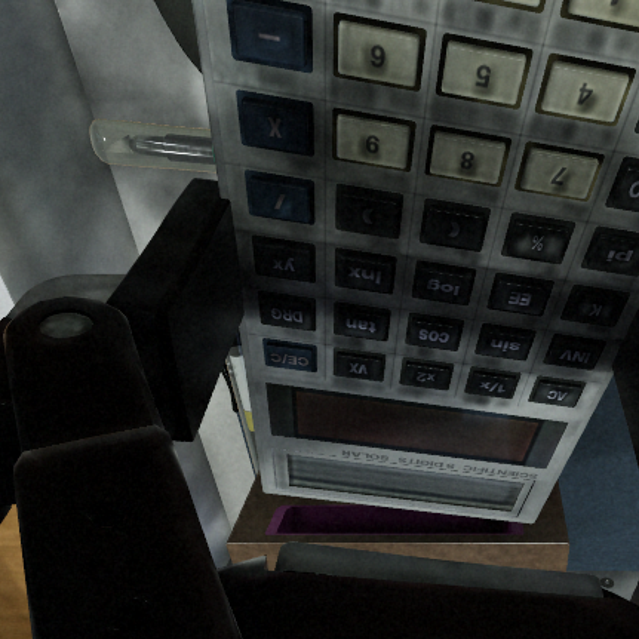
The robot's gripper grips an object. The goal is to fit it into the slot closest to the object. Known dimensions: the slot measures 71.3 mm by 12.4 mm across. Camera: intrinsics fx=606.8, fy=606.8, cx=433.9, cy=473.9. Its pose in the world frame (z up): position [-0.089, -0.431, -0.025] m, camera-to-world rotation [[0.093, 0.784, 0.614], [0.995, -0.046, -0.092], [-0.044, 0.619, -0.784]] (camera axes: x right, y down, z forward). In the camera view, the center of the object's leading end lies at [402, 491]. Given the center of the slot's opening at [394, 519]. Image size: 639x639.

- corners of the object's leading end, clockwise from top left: [272, 459], [531, 490], [533, 524], [264, 493]
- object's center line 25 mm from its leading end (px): [413, 431]
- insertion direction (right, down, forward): [0.05, 0.79, 0.62]
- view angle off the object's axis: 35°
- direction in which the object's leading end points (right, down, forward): [-0.15, 0.58, 0.80]
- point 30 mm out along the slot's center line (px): [385, 439]
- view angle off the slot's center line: 48°
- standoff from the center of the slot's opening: 23.7 mm
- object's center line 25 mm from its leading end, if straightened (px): [394, 411]
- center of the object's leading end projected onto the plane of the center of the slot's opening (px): [409, 555]
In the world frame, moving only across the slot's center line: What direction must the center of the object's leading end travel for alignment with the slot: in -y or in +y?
-y
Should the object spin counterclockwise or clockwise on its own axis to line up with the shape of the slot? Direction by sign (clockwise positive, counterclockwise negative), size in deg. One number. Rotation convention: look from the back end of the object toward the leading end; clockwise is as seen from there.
1
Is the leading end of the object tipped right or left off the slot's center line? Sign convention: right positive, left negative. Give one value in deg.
-9
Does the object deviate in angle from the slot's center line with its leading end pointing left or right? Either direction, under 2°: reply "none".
left
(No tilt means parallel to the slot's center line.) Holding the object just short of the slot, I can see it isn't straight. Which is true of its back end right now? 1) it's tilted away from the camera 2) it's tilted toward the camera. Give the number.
2
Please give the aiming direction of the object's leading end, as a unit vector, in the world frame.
[0.93, -0.24, -0.26]
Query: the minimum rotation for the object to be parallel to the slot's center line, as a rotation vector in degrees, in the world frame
[-1, -15, 12]
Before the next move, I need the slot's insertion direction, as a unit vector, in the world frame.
[1.00, -0.05, 0.00]
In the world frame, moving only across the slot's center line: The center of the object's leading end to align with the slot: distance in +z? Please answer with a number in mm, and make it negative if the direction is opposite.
-15.3
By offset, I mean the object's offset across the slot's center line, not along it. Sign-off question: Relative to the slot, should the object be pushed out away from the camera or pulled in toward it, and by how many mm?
Out away from the camera, 16.0 mm
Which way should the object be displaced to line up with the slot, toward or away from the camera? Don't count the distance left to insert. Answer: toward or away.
away
